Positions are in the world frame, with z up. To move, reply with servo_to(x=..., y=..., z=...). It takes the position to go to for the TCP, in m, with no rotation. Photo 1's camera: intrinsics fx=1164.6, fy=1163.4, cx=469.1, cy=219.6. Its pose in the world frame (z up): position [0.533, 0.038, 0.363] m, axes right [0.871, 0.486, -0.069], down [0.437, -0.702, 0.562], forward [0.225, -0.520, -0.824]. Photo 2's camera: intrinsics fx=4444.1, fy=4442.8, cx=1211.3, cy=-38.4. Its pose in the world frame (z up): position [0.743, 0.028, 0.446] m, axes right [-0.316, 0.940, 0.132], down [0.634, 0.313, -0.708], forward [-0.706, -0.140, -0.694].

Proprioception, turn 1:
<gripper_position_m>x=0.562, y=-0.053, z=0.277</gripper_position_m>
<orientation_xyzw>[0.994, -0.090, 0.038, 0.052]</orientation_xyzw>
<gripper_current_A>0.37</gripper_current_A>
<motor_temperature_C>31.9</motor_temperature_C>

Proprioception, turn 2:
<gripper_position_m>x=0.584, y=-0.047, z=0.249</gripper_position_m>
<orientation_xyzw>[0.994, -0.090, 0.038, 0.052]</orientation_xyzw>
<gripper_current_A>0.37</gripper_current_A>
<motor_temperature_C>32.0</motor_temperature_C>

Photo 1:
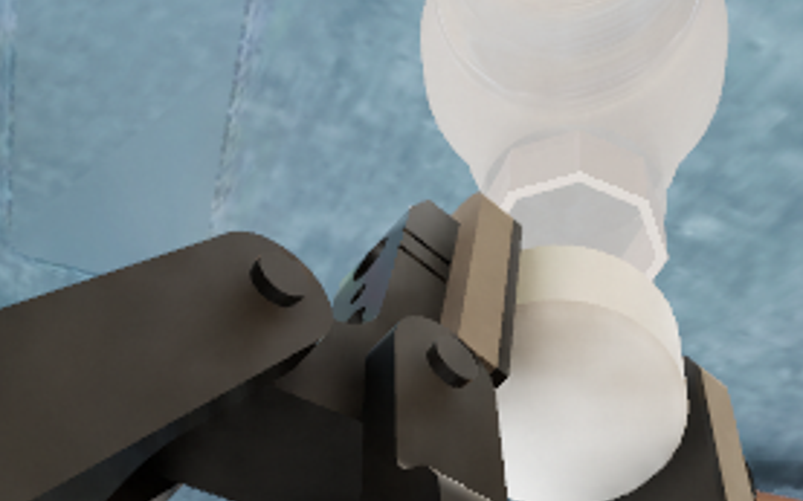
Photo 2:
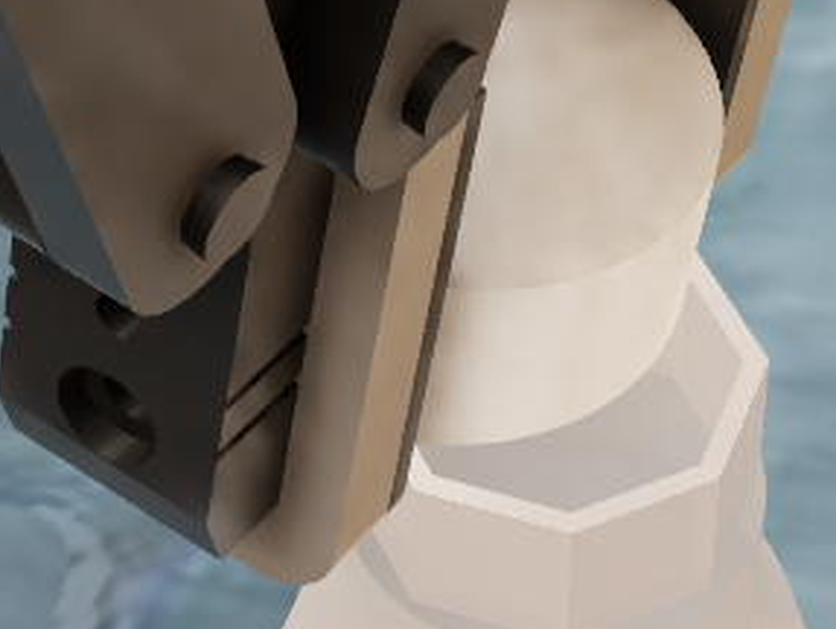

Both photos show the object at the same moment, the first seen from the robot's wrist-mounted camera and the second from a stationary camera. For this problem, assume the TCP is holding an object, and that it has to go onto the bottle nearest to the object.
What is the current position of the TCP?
x=0.584, y=-0.047, z=0.249

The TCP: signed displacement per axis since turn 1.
x=0.022, y=0.006, z=-0.028

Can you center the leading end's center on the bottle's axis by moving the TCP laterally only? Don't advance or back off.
servo_to(x=0.581, y=-0.040, z=0.249)

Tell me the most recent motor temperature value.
32.0 C
